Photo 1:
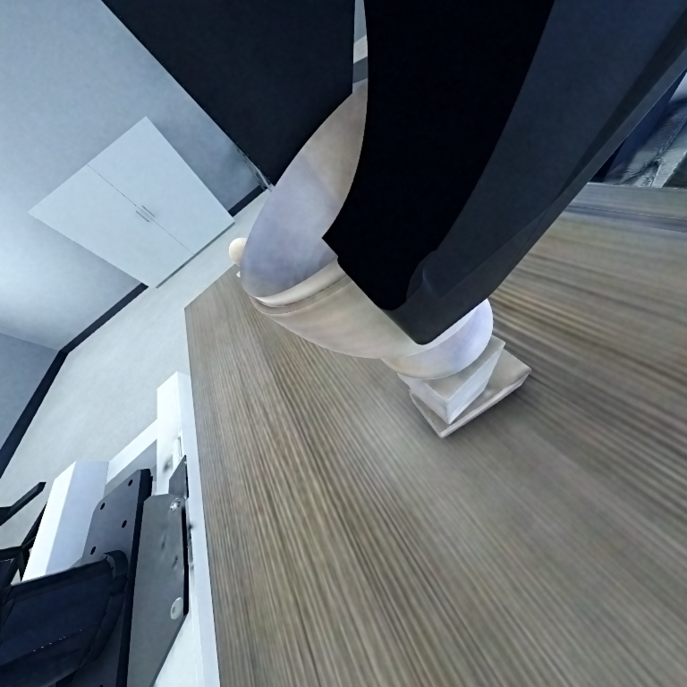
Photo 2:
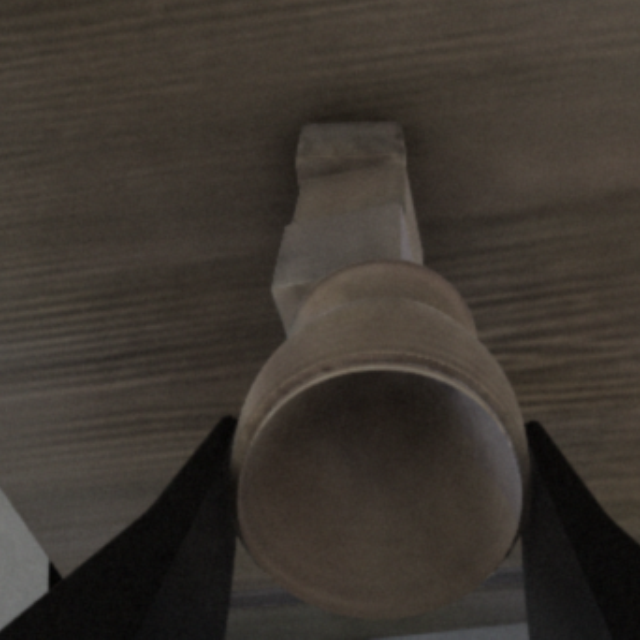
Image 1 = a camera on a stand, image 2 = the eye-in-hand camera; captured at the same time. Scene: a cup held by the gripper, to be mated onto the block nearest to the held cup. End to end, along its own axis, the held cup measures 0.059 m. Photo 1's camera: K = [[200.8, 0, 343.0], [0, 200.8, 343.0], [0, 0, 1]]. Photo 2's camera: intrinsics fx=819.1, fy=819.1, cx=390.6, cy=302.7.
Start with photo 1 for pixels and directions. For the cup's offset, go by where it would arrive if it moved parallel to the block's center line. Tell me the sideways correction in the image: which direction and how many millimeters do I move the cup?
Right, 4.4 mm
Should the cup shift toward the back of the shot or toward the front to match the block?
Toward the front
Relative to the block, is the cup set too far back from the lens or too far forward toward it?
Too far back from the lens, 5.6 mm.
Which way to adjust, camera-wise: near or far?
Near.
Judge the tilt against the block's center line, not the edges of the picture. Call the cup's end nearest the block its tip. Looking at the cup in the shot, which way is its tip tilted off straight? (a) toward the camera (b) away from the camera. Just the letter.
b
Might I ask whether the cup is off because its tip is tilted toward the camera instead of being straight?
No
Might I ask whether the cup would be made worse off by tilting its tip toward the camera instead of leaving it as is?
No
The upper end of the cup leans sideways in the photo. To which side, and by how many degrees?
Left, 12°
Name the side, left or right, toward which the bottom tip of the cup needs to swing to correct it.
left
